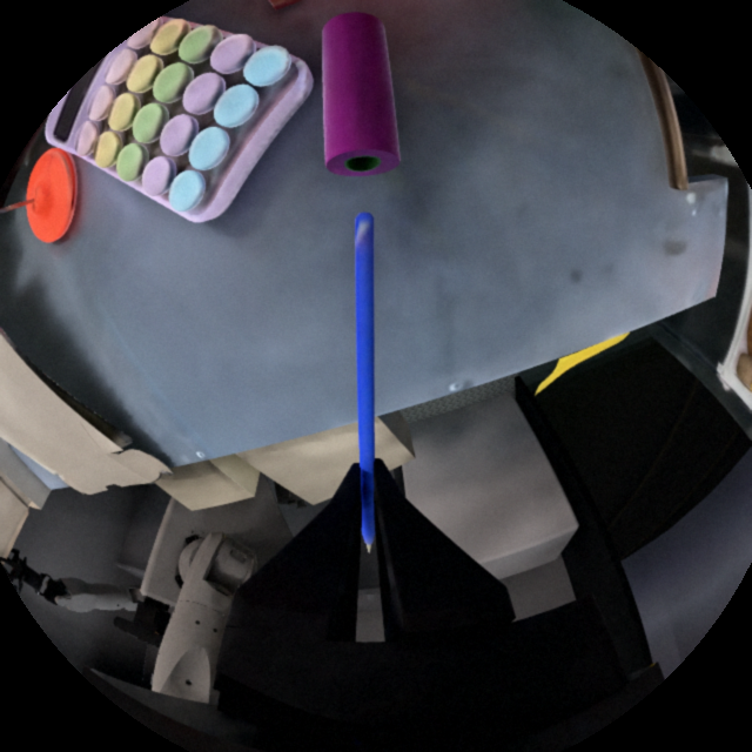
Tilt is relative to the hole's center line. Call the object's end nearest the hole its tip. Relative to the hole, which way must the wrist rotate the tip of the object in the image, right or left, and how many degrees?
Left, 4 degrees
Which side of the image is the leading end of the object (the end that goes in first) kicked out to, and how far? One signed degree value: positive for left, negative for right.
-4°
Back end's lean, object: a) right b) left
b
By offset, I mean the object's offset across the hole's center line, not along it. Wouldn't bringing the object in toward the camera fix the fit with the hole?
Yes
